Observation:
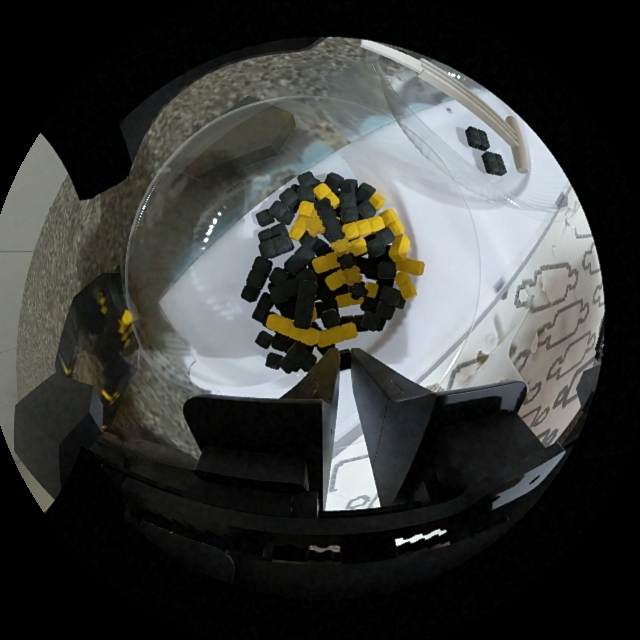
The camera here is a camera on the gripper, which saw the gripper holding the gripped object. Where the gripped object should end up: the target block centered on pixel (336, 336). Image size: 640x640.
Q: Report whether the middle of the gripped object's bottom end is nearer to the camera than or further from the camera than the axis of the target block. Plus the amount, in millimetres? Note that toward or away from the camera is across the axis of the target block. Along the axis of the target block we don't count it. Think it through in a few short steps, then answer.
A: Leading end at [343, 357], target block at [336, 336]
Gap along the axis ≈ 3.5 mm
Pushed straight on, it lands at [343, 355]
Its miss has a component of 19.9 px further from the camera
Scale that way ≈ 1.88 px/mm
Offset = 19.9 / 1.88 = 10.6 mm
Answer: Further, 10.6 mm
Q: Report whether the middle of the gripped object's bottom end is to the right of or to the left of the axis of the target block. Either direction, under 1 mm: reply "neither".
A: Right
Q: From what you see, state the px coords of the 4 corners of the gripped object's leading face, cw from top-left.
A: [333, 351], [350, 347], [353, 363], [337, 367]
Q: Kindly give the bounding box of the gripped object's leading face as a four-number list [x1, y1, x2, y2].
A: [333, 347, 353, 367]
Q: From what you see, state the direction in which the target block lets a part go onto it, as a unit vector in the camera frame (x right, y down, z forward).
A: [0.06, -0.16, 0.99]
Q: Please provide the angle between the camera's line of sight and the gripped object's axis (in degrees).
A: 18°
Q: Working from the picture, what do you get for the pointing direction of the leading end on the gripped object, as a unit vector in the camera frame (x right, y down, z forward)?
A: [0.01, -0.14, 0.99]
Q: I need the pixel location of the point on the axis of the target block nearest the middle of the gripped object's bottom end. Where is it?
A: [336, 337]
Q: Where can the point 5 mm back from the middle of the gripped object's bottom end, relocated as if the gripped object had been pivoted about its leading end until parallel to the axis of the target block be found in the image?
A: [344, 360]
